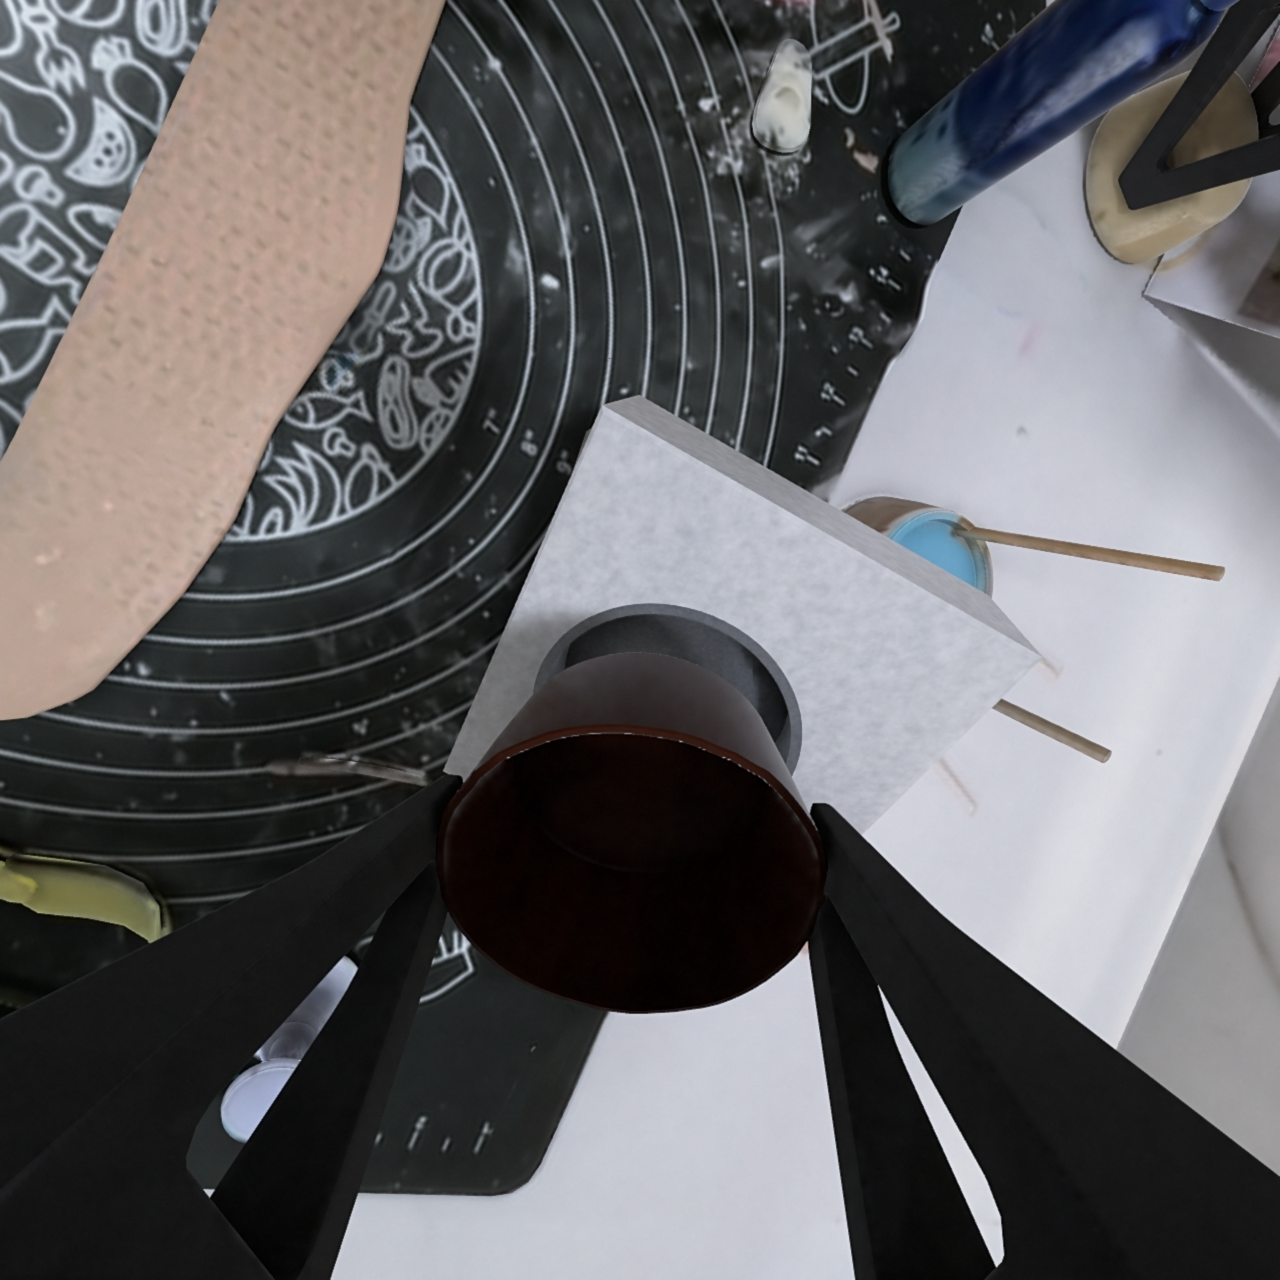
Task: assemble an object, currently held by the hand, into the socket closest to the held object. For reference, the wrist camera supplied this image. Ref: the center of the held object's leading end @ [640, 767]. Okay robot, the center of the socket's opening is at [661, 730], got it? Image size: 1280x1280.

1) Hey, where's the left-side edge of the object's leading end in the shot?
[511, 735]

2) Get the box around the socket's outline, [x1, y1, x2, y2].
[542, 614, 790, 827]

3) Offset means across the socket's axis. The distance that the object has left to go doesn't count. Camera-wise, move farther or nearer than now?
Farther

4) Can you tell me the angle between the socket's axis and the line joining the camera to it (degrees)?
35.4°

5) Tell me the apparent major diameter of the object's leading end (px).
264 px

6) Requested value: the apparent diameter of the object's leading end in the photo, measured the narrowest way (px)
214 px

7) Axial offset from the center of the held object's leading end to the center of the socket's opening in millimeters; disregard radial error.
20.2 mm

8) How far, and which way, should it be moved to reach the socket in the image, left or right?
1.8 mm right

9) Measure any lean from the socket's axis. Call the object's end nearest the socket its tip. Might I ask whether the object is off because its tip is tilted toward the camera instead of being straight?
No

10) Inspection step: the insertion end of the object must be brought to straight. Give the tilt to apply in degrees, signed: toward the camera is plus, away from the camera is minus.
2.2°

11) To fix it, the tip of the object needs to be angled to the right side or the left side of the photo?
It needs to be angled to the right side.

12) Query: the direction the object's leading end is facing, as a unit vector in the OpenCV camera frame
[0.07, -0.43, 0.90]

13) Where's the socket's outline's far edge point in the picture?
[631, 819]

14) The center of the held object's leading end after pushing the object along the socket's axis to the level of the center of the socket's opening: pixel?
[657, 716]
